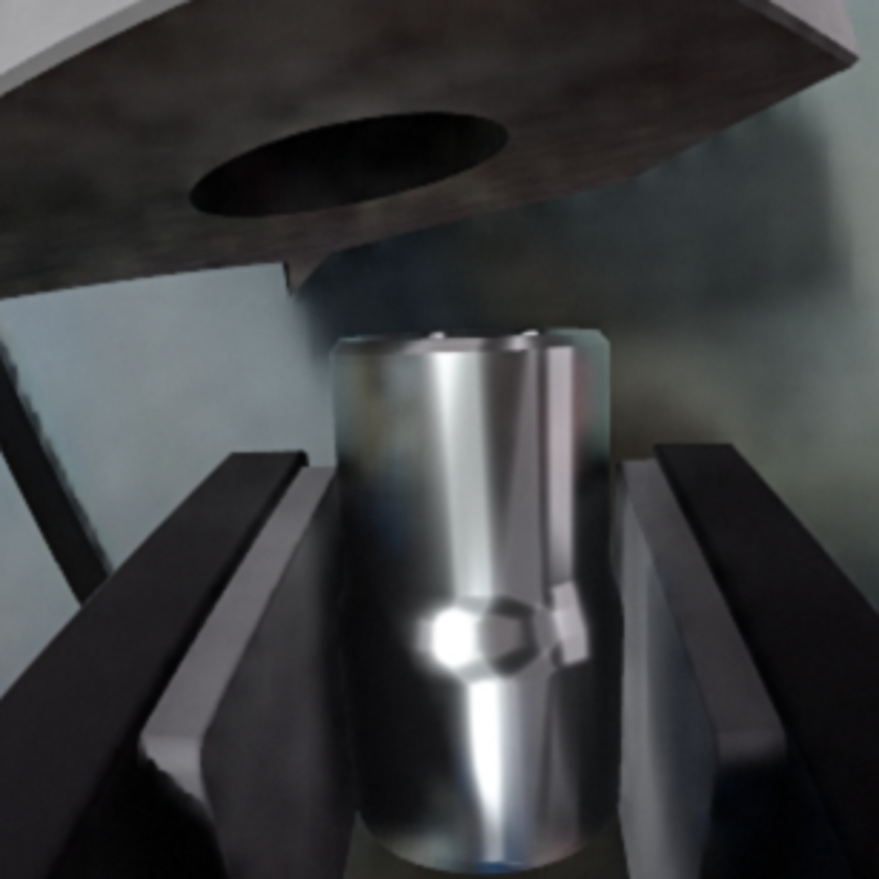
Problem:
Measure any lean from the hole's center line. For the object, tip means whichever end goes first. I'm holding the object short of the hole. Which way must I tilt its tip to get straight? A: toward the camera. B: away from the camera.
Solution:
B
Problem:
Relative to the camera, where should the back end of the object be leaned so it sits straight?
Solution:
Toward the camera
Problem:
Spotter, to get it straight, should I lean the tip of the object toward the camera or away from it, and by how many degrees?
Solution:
Away from the camera, 4.6°
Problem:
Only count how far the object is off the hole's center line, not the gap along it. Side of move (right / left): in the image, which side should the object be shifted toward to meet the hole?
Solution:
Left
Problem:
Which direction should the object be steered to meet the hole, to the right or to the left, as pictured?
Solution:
It should be steered to the left.
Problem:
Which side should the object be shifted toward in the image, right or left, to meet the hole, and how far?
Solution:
Left, 6.2 mm
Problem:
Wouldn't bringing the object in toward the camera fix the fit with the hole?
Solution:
No
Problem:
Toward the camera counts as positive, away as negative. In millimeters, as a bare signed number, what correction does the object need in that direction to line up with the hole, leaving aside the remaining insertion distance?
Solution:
-2.0
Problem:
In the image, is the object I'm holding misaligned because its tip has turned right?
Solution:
Yes
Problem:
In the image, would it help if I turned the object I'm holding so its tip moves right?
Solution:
No
